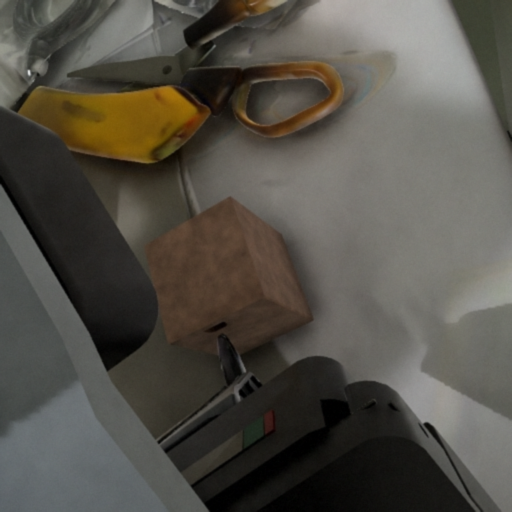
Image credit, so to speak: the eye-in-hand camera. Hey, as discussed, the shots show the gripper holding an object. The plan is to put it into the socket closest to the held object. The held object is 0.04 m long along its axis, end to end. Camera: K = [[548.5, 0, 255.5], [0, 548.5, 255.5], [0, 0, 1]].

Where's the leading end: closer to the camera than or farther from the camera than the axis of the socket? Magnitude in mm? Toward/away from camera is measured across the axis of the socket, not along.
3.0 mm farther
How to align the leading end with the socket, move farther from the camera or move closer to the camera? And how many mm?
3.0 mm closer
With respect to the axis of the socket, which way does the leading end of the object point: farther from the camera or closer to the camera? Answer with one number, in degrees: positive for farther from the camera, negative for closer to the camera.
16
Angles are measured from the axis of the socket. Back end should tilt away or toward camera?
away
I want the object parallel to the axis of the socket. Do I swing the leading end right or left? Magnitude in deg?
3 deg right
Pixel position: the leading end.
(222, 336)
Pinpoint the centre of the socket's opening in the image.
(216, 327)
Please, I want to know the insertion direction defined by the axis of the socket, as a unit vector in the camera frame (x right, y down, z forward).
[-0.30, -0.86, 0.42]
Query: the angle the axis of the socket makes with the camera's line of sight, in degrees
71
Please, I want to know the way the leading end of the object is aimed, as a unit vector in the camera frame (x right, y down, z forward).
[-0.32, -0.69, 0.65]
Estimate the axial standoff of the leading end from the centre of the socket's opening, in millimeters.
2.7
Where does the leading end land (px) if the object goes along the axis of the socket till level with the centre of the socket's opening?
(220, 329)
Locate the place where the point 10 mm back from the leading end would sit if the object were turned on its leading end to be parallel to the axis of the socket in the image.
(230, 363)
